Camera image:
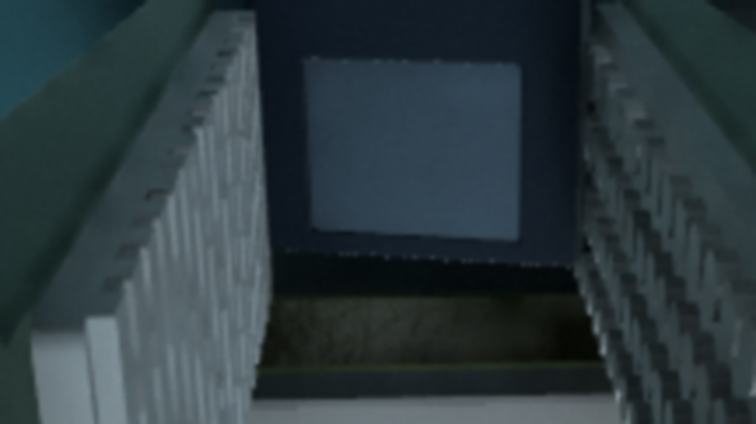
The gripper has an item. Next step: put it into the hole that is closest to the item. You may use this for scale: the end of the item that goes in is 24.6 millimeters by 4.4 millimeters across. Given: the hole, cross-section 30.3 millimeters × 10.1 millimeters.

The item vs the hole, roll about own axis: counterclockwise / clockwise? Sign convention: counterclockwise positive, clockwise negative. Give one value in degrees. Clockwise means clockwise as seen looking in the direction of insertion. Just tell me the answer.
-15.4

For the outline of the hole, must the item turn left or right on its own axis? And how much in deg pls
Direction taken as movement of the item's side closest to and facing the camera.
15.4° right

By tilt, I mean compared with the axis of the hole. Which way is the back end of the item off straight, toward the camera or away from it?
Away from the camera, by 11.4°.

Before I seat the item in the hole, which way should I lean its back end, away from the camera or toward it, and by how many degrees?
Toward the camera, by 11.4 degrees.

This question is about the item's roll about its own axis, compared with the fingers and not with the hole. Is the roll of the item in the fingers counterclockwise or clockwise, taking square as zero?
Clockwise

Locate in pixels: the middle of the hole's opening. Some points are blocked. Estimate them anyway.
x=429, y=330

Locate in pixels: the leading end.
x=420, y=249

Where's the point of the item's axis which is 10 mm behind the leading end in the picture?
x=418, y=118

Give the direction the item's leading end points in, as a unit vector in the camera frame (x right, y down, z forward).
[0.02, 0.90, 0.44]

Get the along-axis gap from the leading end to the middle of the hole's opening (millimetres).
7.4

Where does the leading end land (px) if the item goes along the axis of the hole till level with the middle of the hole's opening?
x=421, y=332

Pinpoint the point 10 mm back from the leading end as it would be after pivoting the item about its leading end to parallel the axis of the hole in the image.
x=419, y=127

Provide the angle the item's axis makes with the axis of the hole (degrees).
11.4
